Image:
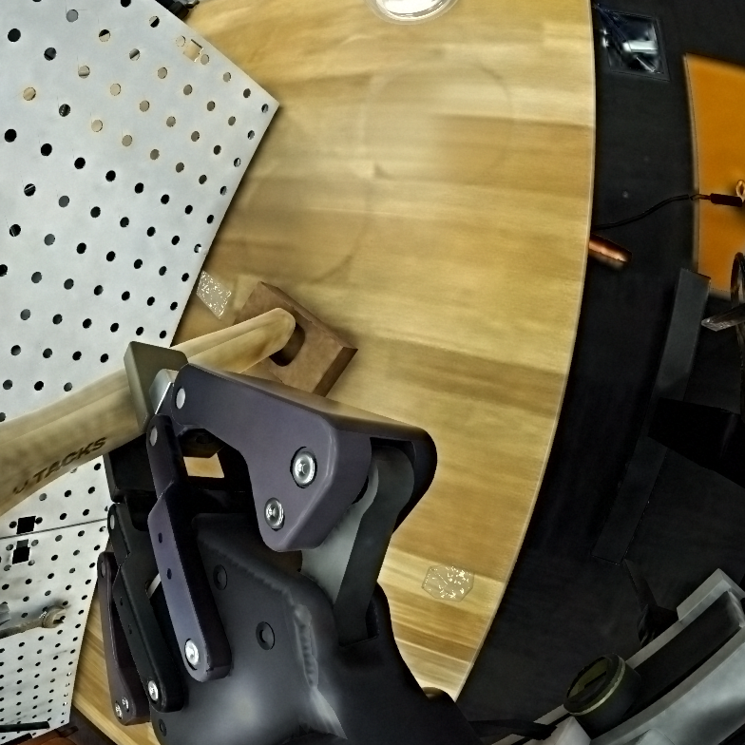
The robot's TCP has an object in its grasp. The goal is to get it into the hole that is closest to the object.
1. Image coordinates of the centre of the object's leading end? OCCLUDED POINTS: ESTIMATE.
[277, 329]
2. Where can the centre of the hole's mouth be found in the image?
[285, 343]
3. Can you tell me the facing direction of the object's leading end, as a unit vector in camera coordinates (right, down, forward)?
[0.28, -0.19, 0.94]
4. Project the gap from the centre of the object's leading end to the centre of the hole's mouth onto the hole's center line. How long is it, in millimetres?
12.2 mm
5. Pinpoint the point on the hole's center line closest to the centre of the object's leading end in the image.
[276, 341]
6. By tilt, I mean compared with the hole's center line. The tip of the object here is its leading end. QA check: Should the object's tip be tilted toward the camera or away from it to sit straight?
The tip should be tilted 13° toward the camera.
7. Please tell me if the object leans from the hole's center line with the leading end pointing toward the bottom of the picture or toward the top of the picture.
Up
